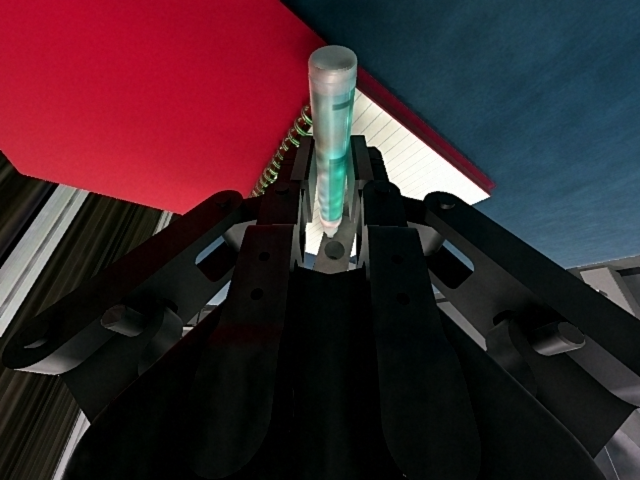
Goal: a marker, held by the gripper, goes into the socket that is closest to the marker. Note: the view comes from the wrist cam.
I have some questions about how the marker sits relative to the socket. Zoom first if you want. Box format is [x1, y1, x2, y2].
[280, 190, 380, 290]
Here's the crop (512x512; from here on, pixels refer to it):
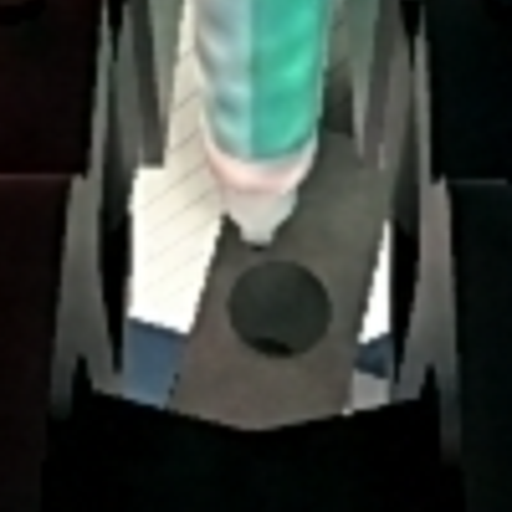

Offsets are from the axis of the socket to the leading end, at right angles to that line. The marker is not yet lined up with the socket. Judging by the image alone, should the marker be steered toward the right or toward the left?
Toward the right

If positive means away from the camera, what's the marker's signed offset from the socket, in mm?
+7.6 mm

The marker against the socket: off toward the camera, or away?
away

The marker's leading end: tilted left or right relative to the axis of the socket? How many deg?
4.3° right

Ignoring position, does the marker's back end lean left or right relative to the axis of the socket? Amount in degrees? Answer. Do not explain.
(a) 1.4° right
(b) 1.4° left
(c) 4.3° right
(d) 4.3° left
d
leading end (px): (257,247)
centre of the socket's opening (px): (279,308)
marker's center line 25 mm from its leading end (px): (258,173)
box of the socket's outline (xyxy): [227, 261, 331, 357]
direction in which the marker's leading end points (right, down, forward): [0.04, 0.44, 0.90]
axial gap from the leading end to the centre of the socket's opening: 6.3 mm
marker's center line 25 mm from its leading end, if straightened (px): (271,176)
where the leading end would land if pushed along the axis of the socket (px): (255,262)
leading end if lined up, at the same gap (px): (283,294)
